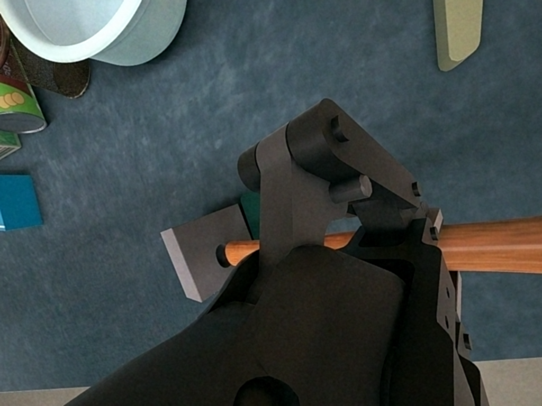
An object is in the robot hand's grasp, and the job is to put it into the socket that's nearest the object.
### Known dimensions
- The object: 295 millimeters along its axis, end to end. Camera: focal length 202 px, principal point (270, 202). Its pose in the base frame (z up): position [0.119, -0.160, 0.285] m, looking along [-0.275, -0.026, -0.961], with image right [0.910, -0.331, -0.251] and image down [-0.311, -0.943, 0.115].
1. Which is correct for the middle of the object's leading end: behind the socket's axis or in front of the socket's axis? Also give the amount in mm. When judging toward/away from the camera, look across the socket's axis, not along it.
2.5 mm behind
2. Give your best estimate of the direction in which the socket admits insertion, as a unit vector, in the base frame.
[-0.86, 0.00, -0.50]
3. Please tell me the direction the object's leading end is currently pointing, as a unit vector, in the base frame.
[-0.87, 0.02, -0.49]
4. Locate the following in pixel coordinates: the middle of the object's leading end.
(232, 253)
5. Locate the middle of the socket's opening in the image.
(224, 255)
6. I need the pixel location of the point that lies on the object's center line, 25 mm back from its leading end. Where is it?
(245, 252)
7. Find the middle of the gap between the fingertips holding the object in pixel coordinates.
(423, 247)
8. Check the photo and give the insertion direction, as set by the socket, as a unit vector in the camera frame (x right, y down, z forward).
[-0.66, 0.21, 0.72]
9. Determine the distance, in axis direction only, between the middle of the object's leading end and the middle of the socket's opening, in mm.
15.5
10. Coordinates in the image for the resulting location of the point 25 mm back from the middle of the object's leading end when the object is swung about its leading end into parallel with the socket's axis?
(244, 252)
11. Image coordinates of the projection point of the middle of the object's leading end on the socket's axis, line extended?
(231, 255)
